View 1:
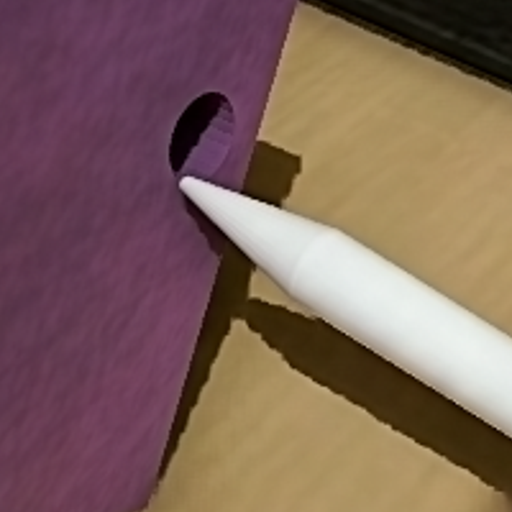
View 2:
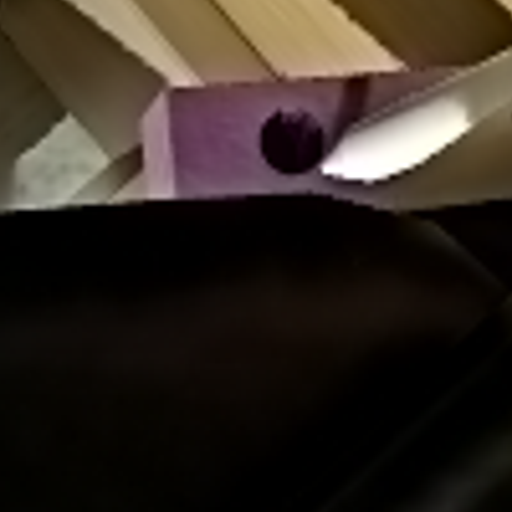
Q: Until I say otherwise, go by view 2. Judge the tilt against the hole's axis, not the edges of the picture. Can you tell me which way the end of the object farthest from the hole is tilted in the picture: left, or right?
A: Right
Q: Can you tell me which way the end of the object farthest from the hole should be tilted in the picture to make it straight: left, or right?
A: Left
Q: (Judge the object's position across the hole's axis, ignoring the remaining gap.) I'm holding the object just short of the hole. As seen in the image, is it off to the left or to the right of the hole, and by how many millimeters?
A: To the right, 5 mm
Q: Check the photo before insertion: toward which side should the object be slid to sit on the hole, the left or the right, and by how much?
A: The left, 5 mm
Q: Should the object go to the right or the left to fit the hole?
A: It should go to the left.
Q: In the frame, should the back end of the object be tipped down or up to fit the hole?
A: down
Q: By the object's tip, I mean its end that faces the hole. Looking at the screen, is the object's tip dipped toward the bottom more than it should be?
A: Yes
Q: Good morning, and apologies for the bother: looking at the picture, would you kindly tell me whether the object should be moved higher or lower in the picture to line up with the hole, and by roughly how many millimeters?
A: Higher, by 4 mm
